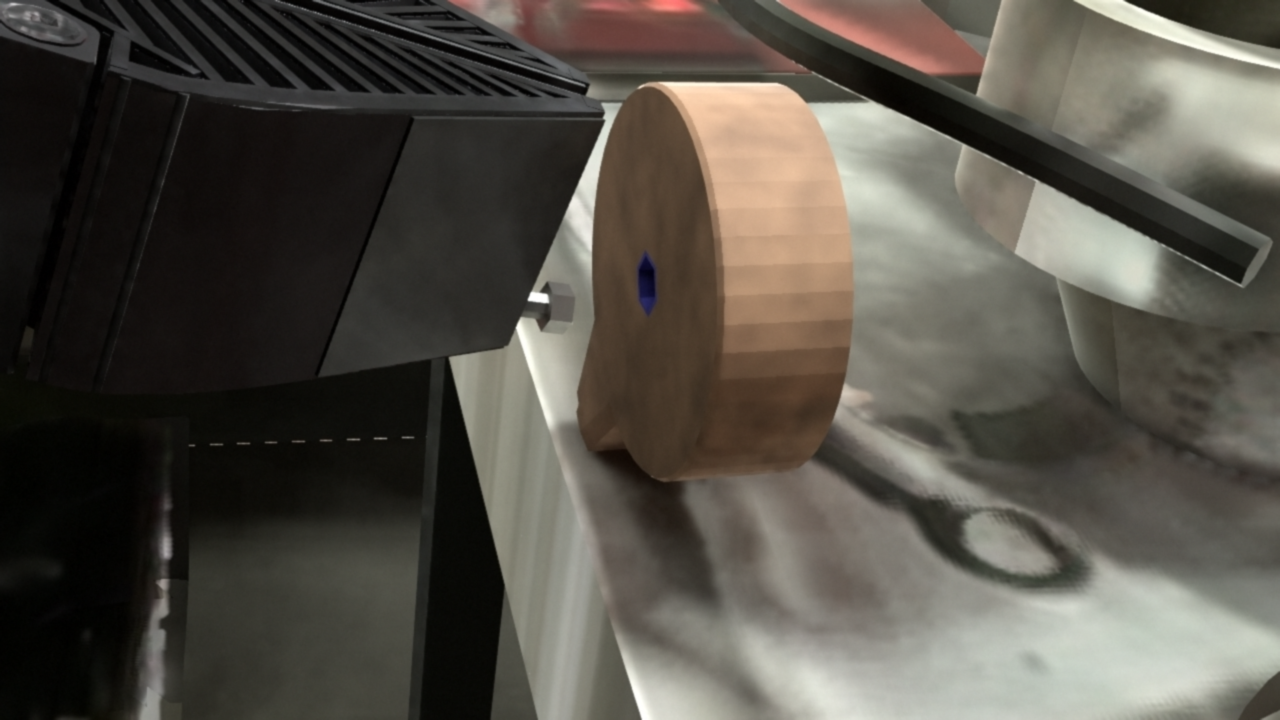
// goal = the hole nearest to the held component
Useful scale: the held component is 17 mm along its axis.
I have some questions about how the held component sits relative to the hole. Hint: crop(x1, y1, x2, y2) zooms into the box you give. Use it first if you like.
crop(490, 170, 770, 450)
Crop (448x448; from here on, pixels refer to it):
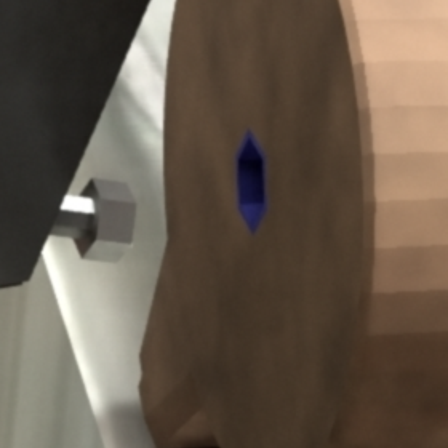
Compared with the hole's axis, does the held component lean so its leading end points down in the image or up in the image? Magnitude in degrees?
Down, 9 degrees
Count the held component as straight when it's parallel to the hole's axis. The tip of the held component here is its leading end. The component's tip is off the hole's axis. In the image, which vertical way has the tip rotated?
Down
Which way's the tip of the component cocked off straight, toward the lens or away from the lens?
Away
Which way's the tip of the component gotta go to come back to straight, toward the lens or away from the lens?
Toward
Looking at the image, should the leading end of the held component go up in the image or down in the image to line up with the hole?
Up
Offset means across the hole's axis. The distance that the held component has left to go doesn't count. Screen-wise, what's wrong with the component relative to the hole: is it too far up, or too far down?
It's too far down on the screen.
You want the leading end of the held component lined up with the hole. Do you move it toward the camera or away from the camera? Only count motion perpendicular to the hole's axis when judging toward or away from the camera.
Away
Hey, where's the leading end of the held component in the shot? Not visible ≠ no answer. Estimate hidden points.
(121, 223)
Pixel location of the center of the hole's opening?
(251, 182)
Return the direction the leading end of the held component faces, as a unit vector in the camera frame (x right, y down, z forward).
[0.91, 0.11, 0.40]
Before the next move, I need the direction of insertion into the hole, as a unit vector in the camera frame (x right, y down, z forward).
[0.95, -0.05, 0.31]
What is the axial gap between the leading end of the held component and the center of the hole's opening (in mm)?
11.7 mm
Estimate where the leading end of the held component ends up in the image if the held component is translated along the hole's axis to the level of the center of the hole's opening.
(295, 215)
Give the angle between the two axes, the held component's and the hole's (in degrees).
11 degrees
